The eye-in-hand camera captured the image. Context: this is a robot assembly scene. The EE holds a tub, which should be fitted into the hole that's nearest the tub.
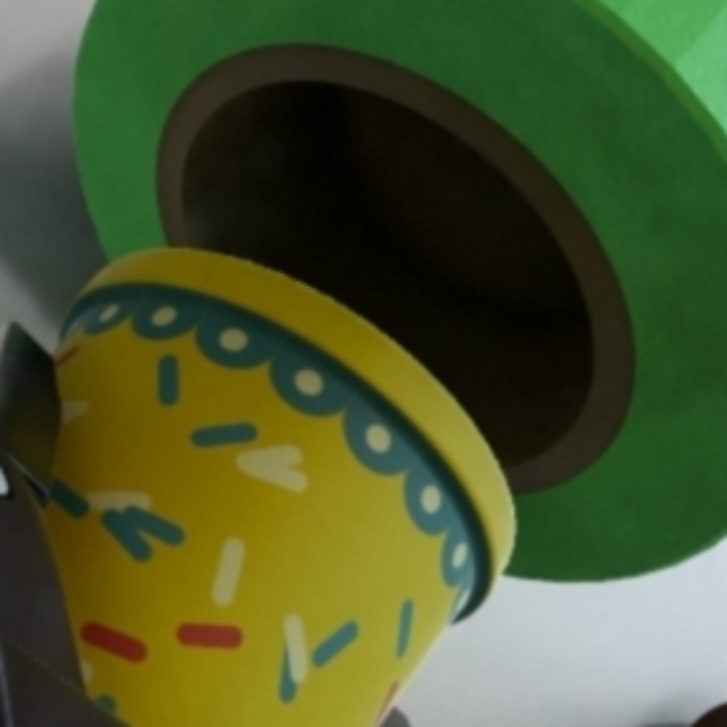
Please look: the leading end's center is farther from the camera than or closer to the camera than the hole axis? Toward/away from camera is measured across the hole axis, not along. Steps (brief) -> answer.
Leading end at [282, 433], hole at [365, 292]
Gap along the axis ≈ 18.4 mm
Pushed straight in, it lands at [383, 322]
Its miss has a component of 10.4 px farther from the camera
Scale that way ≈ 6.13 px/mm
Offset = 10.4 / 6.13 = 1.7 mm
Answer: farther

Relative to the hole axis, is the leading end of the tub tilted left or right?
left
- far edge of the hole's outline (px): [280, 387]
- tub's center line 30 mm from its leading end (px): [101, 684]
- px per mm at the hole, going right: 9.7
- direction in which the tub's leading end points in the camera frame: [0.57, -0.68, 0.46]
